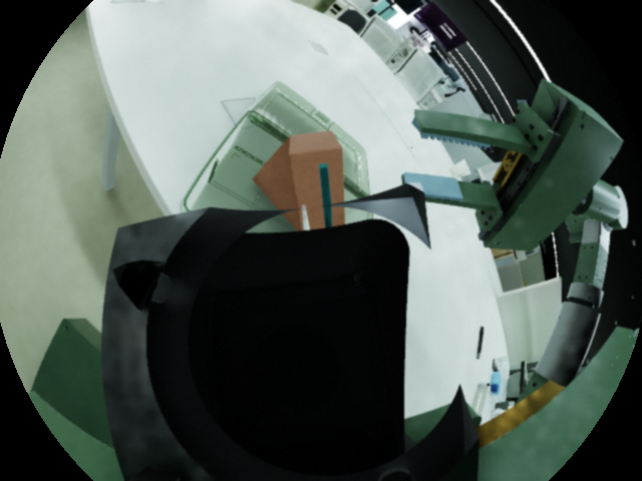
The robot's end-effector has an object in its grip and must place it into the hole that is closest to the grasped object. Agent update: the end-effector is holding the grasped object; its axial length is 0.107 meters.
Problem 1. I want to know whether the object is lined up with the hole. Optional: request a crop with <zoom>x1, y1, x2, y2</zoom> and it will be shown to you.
<zoom>240, 130, 390, 280</zoom>
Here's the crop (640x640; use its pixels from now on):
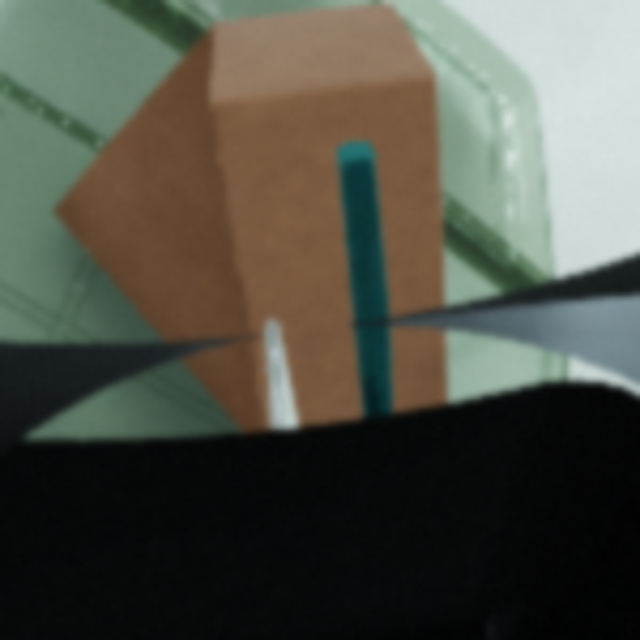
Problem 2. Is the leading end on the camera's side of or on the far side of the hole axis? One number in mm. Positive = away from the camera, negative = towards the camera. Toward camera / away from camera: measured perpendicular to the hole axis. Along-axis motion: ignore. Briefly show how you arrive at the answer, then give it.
Leading end at [289, 413], hole at [371, 318]
Gap along the axis ≈ 14.3 mm
Pushed straight in, it lands at [283, 358]
Its miss has a component of 26.2 px away from the camera
Scale that way ≈ 5.31 px/mm
Offset = 26.2 / 5.31 = 4.9 mm
=> 4.9
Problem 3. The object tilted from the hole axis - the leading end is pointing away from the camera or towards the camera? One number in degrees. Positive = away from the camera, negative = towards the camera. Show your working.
If it were straight, the object would be seen about 37° from end-on
It's seen about 62° from end-on
Its tail end leans 62 - 37 = 25° away from the camera, so its leading end points towards the camera
=> -25
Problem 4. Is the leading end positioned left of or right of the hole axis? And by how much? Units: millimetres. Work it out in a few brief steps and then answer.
Leading end at [289, 413], hole at [371, 318]
Gap along the axis ≈ 14.3 mm
Pushed straight in, it lands at [283, 358]
Its miss has a component of 93.2 px left
Scale that way ≈ 6.33 px/mm
Offset = 93.2 / 6.33 = 14.7 mm
=> left, 14.7 mm
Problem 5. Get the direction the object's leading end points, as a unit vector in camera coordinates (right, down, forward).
[-0.13, -0.90, 0.41]
